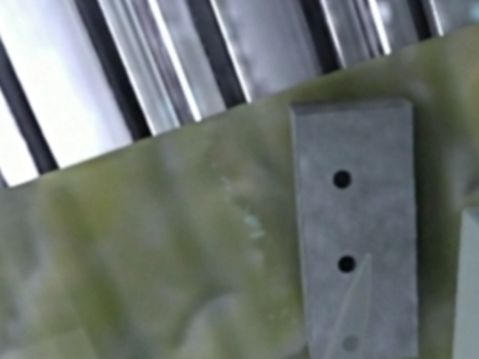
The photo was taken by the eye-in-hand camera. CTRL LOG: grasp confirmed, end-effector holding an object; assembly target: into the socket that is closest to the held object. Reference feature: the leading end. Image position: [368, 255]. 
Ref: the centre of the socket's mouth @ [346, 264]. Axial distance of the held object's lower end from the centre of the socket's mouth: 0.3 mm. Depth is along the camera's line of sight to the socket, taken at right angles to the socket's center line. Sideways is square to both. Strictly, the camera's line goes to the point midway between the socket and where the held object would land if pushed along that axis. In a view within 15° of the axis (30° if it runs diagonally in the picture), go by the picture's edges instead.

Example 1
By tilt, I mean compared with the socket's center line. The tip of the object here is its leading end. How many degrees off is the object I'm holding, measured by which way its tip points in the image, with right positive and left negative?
16°
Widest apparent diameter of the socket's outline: 19 px
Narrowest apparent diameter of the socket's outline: 18 px
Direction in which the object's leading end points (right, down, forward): [0.23, -0.30, 0.93]
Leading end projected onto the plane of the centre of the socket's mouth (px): [368, 255]
